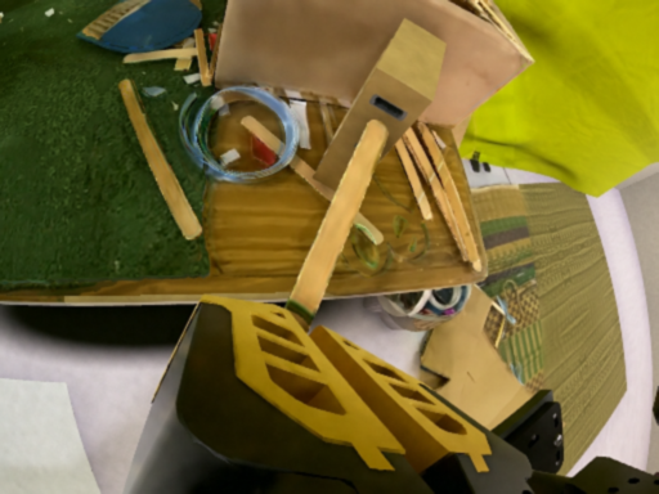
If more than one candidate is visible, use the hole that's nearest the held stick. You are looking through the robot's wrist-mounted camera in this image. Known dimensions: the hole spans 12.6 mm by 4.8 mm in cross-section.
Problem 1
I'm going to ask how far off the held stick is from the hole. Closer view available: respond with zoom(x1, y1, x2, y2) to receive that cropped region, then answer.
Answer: zoom(320, 70, 450, 200)
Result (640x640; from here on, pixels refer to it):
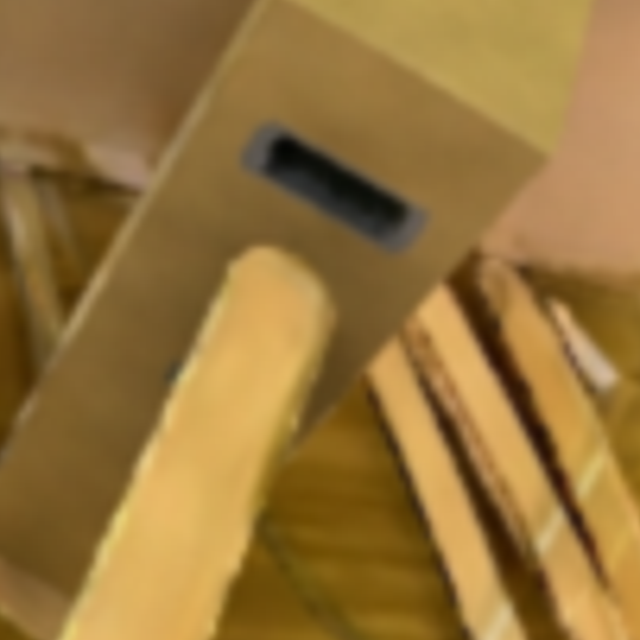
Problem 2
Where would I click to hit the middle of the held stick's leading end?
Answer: [298, 262]
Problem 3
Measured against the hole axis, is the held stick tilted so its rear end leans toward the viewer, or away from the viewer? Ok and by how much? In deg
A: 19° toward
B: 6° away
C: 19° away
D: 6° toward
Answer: B
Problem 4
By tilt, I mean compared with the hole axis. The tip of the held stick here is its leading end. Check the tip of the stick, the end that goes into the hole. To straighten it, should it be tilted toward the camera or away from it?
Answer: Away from it
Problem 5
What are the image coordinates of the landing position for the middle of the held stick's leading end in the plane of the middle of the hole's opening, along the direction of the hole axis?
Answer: [314, 223]
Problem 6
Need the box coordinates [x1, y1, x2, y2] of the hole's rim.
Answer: [254, 130, 415, 245]
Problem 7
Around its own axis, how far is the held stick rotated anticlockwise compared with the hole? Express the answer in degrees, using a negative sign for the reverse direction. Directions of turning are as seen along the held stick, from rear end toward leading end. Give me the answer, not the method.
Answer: -9
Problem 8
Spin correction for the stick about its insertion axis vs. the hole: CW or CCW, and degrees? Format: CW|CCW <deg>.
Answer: CCW 9
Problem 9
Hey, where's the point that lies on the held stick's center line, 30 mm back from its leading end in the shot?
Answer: [173, 550]
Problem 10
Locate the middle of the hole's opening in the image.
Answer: [334, 188]
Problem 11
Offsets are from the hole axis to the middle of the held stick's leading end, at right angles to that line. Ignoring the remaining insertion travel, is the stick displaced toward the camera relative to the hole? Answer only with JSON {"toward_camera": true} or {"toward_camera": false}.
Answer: {"toward_camera": false}
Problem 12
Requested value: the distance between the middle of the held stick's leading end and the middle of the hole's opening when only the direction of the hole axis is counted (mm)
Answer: 5 mm
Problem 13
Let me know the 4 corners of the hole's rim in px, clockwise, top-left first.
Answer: [279, 130], [415, 210], [386, 245], [254, 168]
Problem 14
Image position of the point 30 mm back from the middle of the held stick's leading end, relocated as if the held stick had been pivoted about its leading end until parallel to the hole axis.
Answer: [187, 528]
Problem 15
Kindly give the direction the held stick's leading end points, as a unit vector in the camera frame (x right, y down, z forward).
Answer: [0.37, -0.88, 0.31]
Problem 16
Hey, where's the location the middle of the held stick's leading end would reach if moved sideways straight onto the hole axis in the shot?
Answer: [318, 227]
